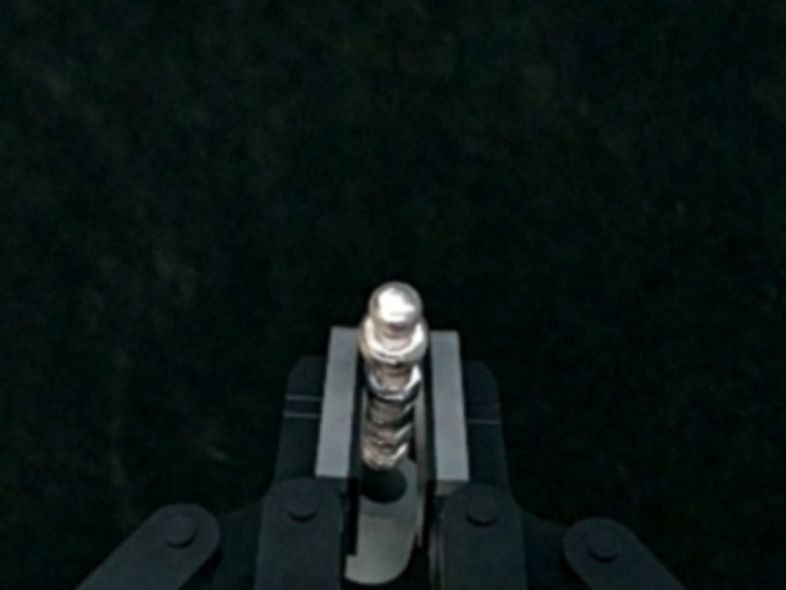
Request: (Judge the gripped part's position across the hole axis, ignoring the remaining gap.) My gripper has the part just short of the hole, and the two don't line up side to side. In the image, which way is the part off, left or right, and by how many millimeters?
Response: Left, 1 mm

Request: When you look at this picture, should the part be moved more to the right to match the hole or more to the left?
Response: right

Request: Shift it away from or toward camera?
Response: Toward

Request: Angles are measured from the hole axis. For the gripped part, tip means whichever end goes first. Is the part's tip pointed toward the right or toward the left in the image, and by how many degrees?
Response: Toward the right, 2°

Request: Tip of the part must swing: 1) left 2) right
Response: 1

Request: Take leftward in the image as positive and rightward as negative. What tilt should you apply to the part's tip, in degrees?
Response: 2°

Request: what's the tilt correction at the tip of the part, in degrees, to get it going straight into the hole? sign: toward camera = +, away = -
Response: +25°

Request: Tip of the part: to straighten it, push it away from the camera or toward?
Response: Toward

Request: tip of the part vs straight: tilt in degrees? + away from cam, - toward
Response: +25°
